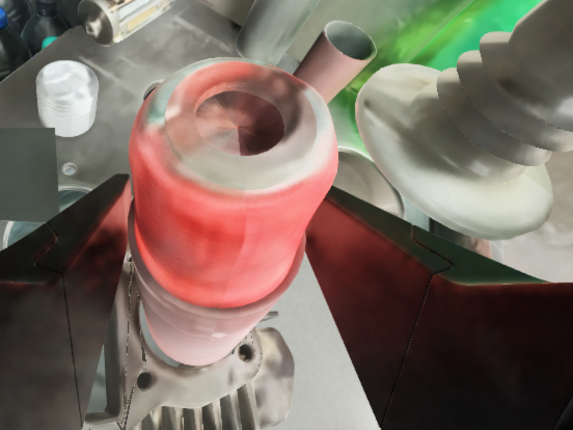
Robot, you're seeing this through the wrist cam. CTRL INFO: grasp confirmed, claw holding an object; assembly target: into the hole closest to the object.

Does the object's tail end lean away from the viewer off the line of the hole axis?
No
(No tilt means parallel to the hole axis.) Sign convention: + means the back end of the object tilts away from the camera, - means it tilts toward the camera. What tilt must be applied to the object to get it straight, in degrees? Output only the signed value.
+10
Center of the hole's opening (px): [187, 312]
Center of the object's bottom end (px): [195, 307]
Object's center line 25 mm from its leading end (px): [199, 293]
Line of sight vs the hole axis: 18 deg
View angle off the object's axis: 13 deg
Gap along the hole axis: 14 mm
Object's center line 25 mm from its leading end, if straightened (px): [212, 297]
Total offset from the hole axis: 0 mm
